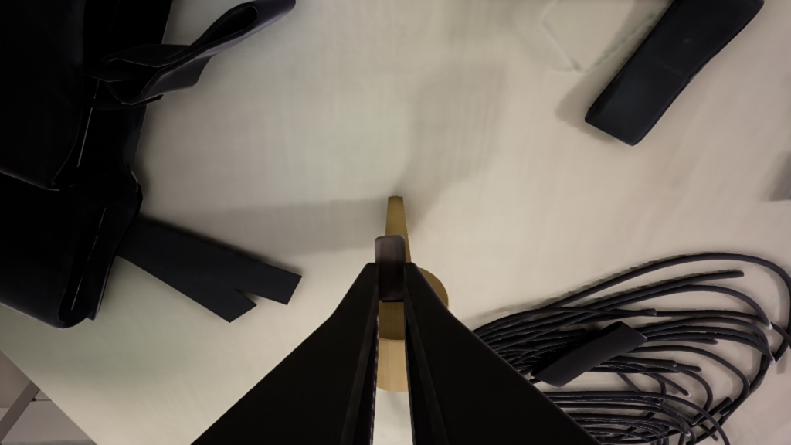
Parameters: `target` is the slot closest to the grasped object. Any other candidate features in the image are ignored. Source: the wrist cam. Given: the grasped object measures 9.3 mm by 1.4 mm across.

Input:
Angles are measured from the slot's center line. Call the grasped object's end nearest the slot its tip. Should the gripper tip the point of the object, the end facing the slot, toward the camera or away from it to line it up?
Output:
Away from it
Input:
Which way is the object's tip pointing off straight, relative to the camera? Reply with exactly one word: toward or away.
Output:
toward
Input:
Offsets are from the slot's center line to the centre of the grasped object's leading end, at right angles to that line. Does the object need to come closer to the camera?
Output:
No.
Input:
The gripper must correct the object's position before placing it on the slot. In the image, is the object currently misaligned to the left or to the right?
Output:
To the left
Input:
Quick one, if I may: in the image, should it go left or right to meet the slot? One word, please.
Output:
right
